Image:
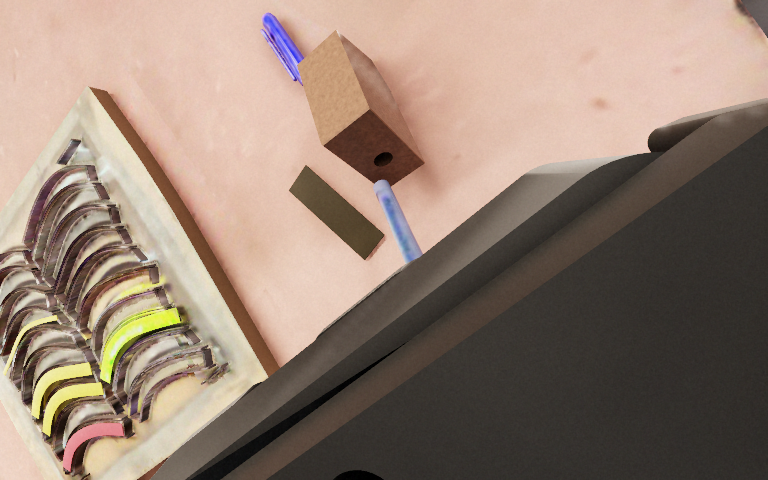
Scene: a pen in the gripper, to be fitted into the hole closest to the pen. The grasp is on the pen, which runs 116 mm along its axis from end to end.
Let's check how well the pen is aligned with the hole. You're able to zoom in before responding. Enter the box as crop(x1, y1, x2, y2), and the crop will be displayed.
crop(320, 140, 440, 260)
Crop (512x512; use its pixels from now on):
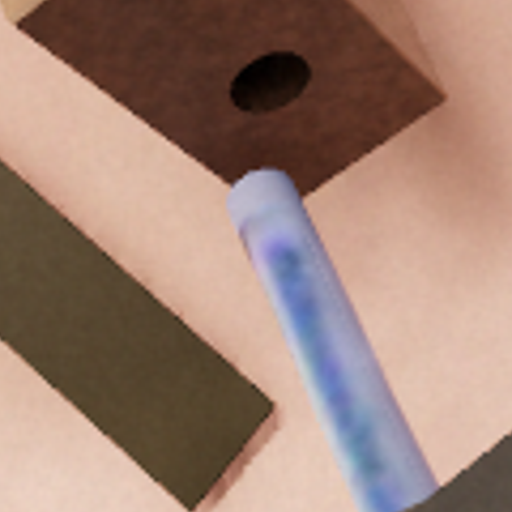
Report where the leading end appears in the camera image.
(260, 198)
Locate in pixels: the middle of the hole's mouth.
(270, 83)
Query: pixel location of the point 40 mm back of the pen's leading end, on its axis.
(389, 469)
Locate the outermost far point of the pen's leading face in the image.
(271, 223)
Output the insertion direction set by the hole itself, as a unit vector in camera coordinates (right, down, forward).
[-0.29, -0.81, 0.51]
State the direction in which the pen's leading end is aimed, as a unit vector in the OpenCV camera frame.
[-0.29, -0.69, 0.66]
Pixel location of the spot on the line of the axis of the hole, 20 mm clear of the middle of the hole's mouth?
(331, 232)
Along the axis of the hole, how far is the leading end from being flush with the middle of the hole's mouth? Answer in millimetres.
5.5 mm
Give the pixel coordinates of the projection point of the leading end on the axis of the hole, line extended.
(286, 122)
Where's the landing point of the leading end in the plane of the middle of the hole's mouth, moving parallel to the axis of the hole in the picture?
(245, 160)
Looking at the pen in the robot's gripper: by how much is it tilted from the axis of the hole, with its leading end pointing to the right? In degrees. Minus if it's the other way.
-3
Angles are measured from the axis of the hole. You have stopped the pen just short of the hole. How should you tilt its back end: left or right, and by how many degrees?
Left, 3°
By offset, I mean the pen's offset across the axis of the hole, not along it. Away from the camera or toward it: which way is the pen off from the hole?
away
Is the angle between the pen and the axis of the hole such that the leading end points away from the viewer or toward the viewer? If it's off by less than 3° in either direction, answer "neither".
Away
